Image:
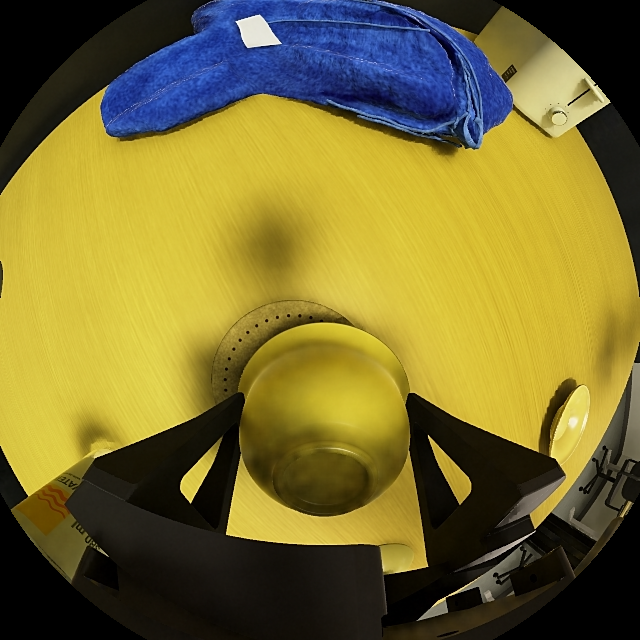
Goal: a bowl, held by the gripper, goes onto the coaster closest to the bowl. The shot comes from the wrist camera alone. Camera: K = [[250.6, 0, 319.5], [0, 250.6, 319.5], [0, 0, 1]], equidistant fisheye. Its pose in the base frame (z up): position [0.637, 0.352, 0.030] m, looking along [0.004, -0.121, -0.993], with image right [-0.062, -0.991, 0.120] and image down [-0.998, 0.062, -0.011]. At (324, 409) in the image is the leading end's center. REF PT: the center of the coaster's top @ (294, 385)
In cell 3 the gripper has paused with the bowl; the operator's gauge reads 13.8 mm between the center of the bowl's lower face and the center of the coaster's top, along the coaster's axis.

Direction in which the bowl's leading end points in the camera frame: [0.02, -0.10, 0.99]
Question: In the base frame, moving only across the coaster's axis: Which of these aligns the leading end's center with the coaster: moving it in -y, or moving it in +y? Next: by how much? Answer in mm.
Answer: 14.2 mm +y
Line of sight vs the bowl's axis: 26°
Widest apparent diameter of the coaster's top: 165 px
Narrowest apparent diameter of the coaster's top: 159 px
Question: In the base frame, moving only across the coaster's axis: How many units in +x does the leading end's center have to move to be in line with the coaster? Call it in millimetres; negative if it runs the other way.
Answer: 10.5
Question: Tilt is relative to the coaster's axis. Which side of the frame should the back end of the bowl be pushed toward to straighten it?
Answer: Right
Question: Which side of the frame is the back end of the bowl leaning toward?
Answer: Left
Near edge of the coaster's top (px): (273, 301)
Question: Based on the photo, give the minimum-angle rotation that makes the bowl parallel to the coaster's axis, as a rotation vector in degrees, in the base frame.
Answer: [8, 6, 0]
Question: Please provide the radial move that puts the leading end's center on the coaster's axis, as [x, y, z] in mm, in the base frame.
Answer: [10.5, 14.2, 0.0]
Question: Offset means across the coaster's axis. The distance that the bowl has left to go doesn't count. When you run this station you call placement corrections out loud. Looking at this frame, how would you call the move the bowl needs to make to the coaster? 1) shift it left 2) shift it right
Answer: 1
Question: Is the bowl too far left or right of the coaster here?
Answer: right
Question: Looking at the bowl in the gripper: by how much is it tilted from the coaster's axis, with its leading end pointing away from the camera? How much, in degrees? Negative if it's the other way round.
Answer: -5
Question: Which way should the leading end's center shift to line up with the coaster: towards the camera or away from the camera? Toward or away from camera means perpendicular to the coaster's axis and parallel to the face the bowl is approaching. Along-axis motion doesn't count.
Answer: Towards
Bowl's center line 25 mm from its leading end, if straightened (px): (332, 429)
